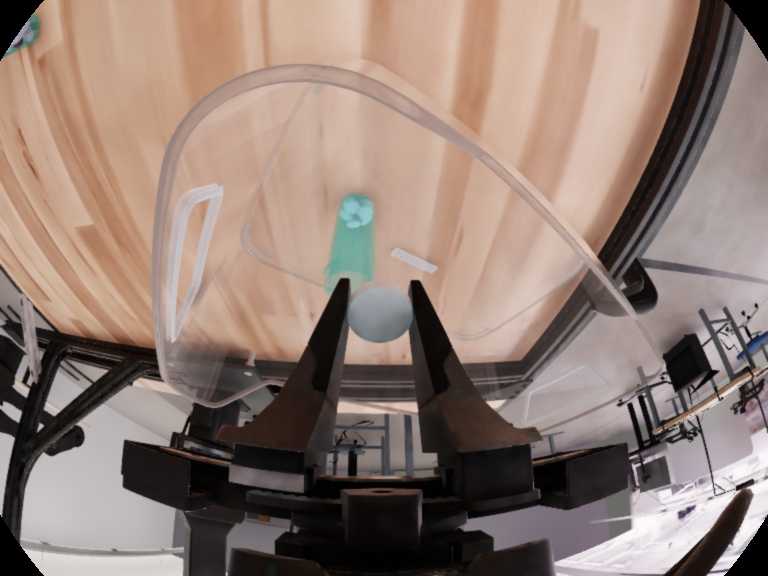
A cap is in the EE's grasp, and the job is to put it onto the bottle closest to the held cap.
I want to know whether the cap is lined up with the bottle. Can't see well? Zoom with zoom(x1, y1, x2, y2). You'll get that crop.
zoom(290, 230, 460, 400)
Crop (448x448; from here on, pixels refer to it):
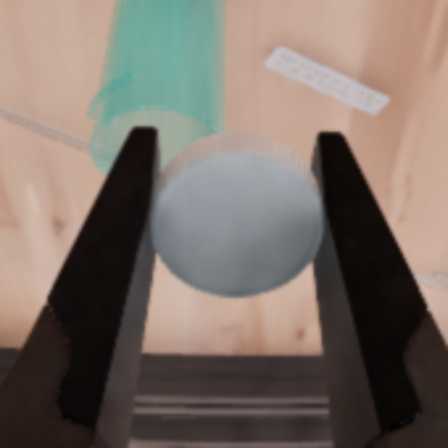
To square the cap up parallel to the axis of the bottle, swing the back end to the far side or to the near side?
Far side
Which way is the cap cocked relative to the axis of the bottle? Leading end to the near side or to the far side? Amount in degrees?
23° to the far side
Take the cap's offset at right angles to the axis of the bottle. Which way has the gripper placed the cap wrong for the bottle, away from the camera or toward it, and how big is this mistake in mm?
Toward the camera, 1 mm.
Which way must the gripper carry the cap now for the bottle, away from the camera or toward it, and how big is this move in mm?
Away from the camera, 1 mm.
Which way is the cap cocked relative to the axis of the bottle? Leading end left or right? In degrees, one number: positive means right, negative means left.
+1
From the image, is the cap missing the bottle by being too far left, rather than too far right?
No
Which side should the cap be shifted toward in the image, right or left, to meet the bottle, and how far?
Left, 13 mm
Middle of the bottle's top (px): (157, 153)
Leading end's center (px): (236, 206)
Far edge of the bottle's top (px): (158, 195)
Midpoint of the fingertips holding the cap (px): (236, 145)
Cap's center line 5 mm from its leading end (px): (236, 223)
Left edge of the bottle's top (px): (89, 150)
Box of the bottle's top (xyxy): [90, 105, 227, 195]
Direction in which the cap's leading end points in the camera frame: [-0.02, -0.45, 0.89]
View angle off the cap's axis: 31°
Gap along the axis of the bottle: 11 mm
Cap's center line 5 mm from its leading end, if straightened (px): (236, 233)
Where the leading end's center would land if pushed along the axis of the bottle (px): (236, 152)
